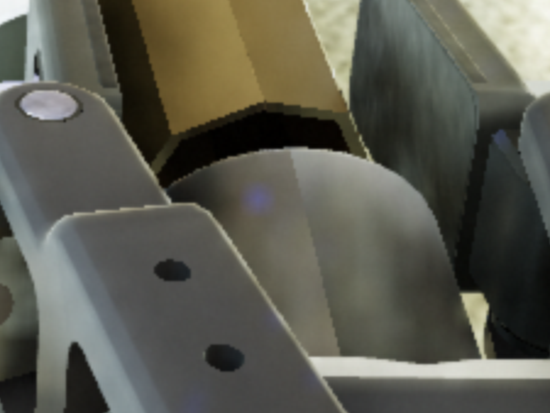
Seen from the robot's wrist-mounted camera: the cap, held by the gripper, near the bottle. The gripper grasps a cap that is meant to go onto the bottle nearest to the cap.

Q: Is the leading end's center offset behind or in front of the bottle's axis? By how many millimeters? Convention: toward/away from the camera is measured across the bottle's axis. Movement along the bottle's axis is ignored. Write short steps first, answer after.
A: Leading end at (273, 246), bottle at (251, 177)
Gap along the axis ≈ 10.8 mm
Pushed straight on, it lands at (244, 157)
Its miss has a component of 20.7 px toward the viewer
Scale that way ≈ 5.36 px/mm
Offset = 20.7 / 5.36 = 3.9 mm
=> 3.9 mm in front
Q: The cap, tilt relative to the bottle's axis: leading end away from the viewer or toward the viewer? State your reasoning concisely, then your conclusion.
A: If it were straight, the cap would be seen about 60° from end-on
It's seen about 53° from end-on
Its back end leans 60 - 53 = 7° toward the viewer, so its leading end points away from the viewer
=> away
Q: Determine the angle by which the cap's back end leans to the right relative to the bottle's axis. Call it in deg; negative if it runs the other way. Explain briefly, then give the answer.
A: Leading end at (273, 246)
10 mm back along its center line: (292, 332)
If it were straight, that would be at (303, 336)
The difference has a component of 9.1 px to the left
At about 10.82 px/mm, that's 9.1 / 10.82 = 0.8 mm
Its back end leans asin(0.8 / 10) = 5° that way, so its leading end points to the right
=> -5
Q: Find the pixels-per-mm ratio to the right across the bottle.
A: 9.6
